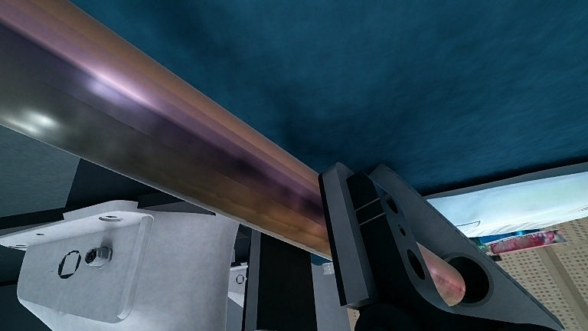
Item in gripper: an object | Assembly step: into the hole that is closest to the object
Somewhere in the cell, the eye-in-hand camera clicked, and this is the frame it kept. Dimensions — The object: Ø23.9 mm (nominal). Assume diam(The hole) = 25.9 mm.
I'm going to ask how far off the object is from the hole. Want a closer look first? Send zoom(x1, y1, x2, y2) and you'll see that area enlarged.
zoom(390, 201, 520, 331)
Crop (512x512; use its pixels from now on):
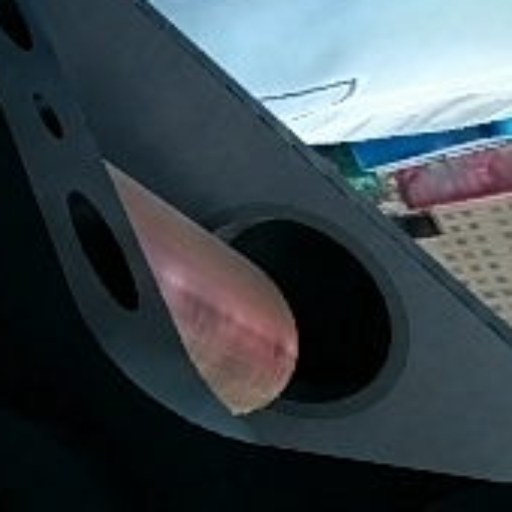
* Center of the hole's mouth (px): (283, 306)
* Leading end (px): (210, 328)
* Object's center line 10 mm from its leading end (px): (185, 314)
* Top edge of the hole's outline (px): (262, 216)
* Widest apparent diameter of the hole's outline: 219 px
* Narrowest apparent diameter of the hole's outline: 167 px
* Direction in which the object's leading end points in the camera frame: [0.70, 0.47, 0.54]

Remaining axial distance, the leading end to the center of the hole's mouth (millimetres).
Hard to tell from nearly end-on: roughly 0 to 13 mm. A look from the side would help.
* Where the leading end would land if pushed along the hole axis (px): (220, 325)

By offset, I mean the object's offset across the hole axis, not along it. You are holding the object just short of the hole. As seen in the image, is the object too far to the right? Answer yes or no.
No

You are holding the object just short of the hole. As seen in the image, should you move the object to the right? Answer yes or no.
Yes

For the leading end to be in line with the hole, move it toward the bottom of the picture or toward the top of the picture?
Up

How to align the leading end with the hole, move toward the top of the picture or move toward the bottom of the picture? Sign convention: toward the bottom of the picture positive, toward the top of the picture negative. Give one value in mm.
-3.1

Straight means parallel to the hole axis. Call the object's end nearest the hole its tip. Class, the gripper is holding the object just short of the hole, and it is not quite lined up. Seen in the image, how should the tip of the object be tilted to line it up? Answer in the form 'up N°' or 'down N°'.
up 14°
